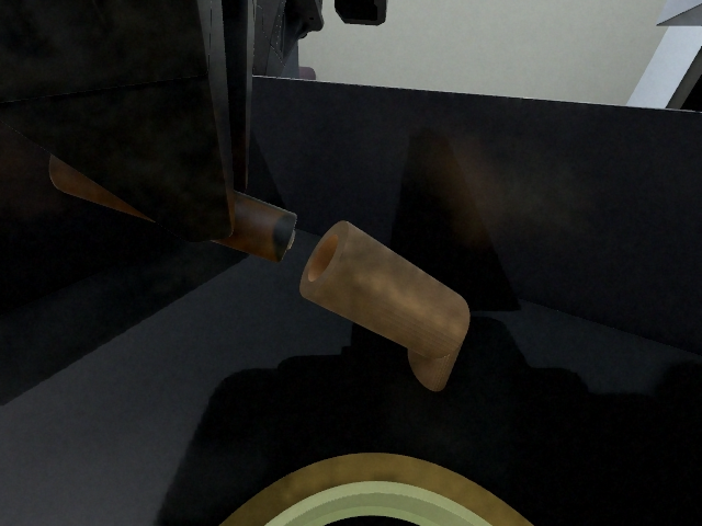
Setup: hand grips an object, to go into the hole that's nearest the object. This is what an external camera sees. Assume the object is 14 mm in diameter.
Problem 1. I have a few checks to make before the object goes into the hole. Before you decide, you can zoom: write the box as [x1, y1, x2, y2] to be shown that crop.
[240, 170, 410, 340]
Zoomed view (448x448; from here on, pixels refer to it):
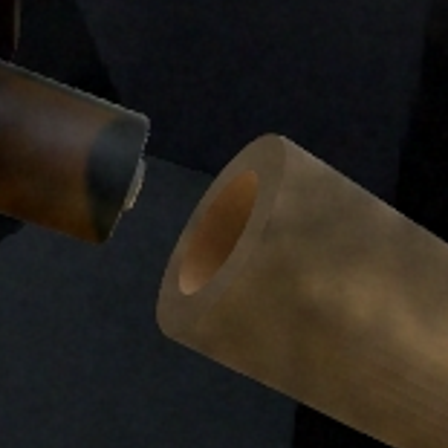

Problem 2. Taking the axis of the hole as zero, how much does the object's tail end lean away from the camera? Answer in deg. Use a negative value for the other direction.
6.0

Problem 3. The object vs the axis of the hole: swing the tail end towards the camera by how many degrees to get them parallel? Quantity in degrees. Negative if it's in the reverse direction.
6.0

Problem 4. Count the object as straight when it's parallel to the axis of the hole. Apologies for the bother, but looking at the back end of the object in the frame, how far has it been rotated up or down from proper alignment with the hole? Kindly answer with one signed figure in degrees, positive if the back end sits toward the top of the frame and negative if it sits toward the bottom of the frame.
-10.0°

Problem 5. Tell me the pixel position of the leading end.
[138, 186]

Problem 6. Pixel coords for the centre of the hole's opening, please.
[217, 231]

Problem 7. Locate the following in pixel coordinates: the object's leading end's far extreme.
[133, 183]

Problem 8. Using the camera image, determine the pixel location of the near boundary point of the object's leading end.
[143, 191]

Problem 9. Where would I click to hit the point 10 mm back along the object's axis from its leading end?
[41, 152]

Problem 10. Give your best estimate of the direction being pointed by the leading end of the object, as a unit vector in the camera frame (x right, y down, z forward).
[0.90, 0.32, 0.30]

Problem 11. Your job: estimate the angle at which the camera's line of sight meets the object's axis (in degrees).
85.2

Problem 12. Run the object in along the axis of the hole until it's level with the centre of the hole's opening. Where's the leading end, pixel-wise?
[216, 231]
